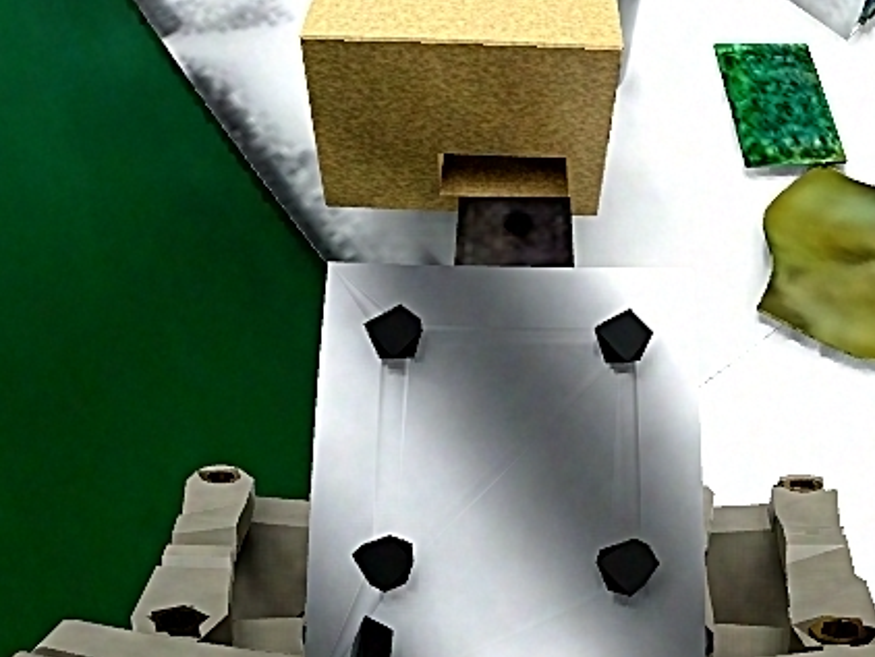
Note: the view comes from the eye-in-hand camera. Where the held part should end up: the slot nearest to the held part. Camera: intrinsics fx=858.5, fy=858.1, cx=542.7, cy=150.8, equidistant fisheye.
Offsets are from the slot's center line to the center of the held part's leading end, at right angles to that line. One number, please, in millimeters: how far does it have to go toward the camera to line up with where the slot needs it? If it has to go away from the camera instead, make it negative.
+8.2 mm
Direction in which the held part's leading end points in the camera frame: [-0.02, -0.68, 0.73]
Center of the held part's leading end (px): [514, 209]
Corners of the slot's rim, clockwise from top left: [438, 153], [573, 158], [568, 199], [439, 195]
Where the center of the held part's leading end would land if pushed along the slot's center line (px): [514, 198]
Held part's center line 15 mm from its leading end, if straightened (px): [514, 251]
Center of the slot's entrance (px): [504, 177]

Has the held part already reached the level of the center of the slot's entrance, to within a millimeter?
No

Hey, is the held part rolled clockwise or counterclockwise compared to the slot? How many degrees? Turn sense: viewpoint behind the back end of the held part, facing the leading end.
Counterclockwise, 2 degrees
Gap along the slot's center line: 4.3 mm
